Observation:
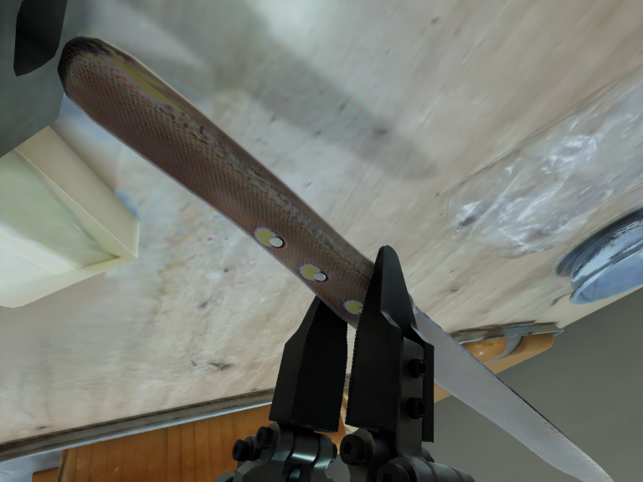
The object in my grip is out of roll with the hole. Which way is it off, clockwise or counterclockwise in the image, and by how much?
Clockwise, by 6°.

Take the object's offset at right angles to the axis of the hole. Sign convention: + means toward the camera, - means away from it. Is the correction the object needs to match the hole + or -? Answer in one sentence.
The correction is +.

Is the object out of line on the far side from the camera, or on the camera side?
On the far side from the camera, 3.8 mm.

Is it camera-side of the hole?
No.

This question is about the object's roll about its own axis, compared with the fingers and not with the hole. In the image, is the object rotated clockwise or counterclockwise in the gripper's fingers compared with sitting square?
clockwise

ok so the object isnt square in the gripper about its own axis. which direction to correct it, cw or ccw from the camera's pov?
ccw

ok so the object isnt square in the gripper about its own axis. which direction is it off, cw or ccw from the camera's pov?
cw
